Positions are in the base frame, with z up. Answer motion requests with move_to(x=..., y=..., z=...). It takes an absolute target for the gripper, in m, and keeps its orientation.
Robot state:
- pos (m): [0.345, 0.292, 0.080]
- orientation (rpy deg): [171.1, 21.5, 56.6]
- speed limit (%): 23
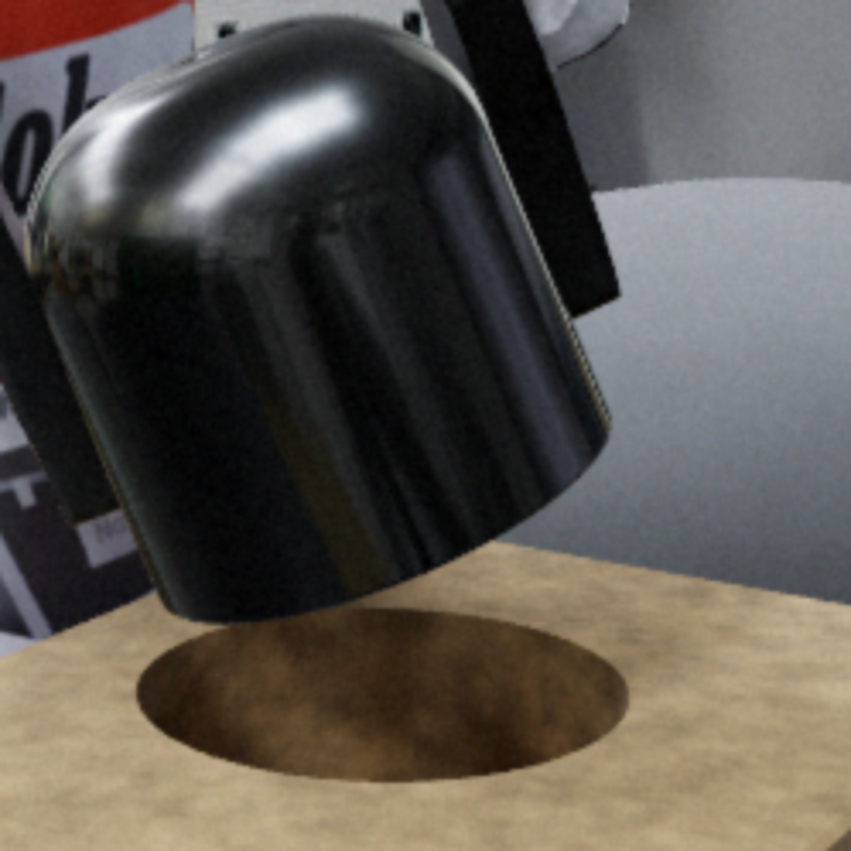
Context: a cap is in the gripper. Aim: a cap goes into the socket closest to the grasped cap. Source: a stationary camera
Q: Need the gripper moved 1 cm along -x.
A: move_to(x=0.335, y=0.292, z=0.080)
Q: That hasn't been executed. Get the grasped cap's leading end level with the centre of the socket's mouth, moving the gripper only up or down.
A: move_to(x=0.345, y=0.292, z=0.058)
